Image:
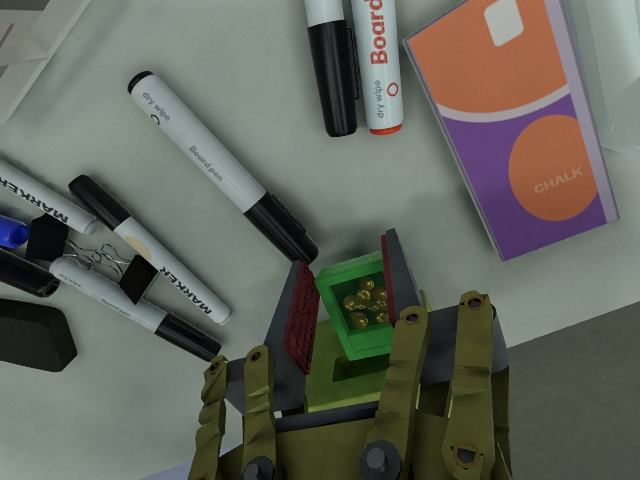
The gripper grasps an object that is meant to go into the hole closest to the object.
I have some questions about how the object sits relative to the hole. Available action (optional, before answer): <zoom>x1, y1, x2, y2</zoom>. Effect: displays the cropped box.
<zoom>270, 230, 480, 440</zoom>
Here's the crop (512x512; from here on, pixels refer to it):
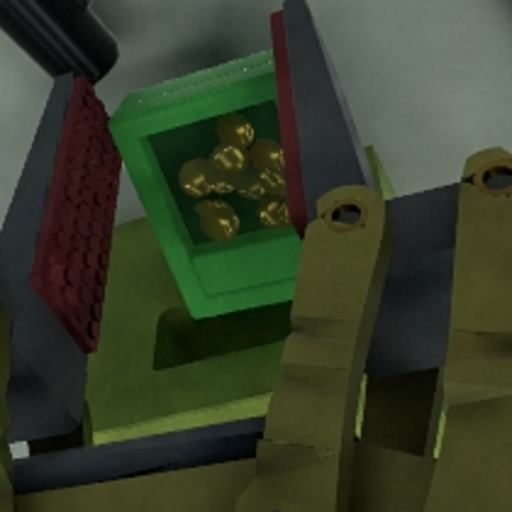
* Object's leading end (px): (281, 282)
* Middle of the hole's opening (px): (237, 319)
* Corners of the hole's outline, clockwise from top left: (158, 311), (322, 267), (329, 329), (151, 372)
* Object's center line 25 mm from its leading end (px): (244, 192)
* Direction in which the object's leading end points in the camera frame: [0.38, 0.90, 0.23]
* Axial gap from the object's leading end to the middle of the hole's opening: 0.25 cm
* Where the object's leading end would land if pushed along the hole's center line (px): (285, 289)
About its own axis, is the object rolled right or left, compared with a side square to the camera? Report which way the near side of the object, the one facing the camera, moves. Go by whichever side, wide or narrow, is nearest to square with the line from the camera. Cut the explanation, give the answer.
Left
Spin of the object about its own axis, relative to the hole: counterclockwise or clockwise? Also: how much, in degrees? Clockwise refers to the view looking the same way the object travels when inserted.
0 deg
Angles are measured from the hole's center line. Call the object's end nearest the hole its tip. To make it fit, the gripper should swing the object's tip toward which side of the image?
Right
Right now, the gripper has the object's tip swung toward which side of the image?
Left
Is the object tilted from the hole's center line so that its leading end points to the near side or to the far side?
Near side
